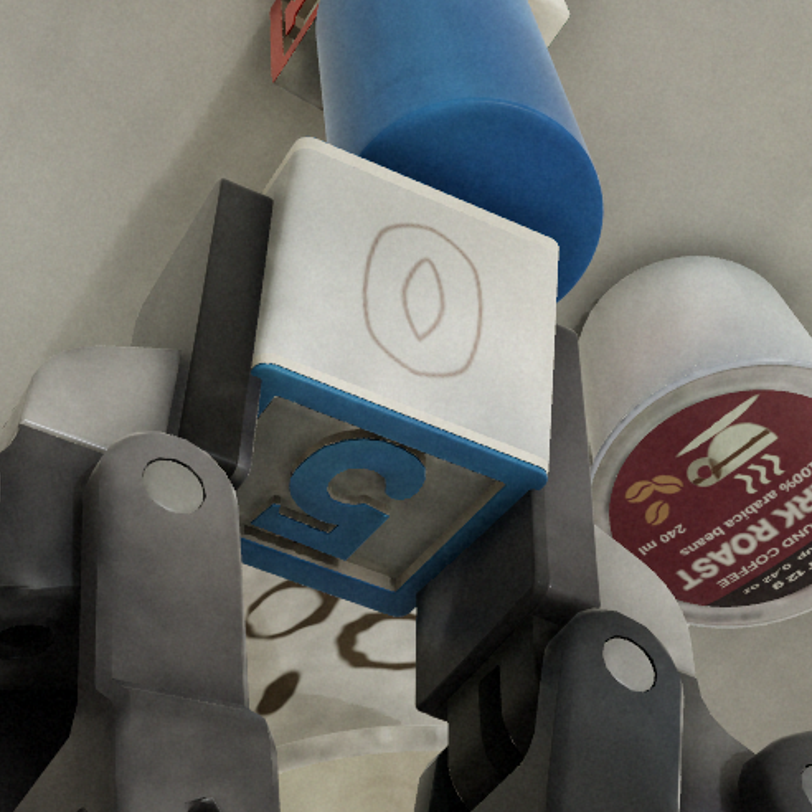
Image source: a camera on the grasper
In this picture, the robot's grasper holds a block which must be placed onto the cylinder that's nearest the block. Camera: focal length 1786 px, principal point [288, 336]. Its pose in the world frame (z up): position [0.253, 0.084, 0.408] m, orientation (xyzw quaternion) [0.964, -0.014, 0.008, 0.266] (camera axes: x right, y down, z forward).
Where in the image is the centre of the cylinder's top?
[470, 223]
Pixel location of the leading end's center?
[368, 275]
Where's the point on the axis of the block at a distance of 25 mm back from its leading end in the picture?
[341, 467]
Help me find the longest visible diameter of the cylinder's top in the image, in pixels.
271 px
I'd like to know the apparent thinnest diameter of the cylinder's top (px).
236 px
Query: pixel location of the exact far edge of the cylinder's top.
[489, 337]
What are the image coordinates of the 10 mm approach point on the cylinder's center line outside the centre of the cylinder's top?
[481, 267]
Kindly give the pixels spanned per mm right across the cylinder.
9.3
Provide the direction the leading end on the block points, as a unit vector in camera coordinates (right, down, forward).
[0.13, -0.75, 0.64]
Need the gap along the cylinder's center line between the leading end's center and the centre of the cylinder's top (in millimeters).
8.7 mm
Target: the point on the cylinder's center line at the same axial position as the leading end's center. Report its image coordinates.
[479, 261]
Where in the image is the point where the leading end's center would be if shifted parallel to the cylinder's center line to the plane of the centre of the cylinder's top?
[363, 236]
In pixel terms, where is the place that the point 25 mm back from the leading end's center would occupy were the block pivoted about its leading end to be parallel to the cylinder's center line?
[385, 405]
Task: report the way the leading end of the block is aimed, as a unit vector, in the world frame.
[0.16, 0.32, -0.94]
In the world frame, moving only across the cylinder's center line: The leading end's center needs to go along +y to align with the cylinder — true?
Yes
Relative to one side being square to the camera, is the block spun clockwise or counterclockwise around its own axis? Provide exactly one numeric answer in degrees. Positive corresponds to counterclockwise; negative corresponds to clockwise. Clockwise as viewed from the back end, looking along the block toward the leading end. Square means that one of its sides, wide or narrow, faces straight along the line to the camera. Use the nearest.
-21
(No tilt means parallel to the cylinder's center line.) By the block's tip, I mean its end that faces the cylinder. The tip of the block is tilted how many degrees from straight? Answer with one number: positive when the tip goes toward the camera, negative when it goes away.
+17°
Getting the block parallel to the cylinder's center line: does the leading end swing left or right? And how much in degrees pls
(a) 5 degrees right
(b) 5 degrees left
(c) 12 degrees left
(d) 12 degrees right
c
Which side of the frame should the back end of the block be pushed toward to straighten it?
Right
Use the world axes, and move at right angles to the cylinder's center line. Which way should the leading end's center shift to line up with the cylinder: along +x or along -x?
+x
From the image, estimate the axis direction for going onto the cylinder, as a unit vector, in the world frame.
[0.00, 0.00, -1.00]
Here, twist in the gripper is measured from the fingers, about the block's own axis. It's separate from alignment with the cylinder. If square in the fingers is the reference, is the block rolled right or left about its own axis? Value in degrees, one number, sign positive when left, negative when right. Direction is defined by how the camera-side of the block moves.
+1
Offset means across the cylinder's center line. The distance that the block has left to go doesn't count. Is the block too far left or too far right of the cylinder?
left
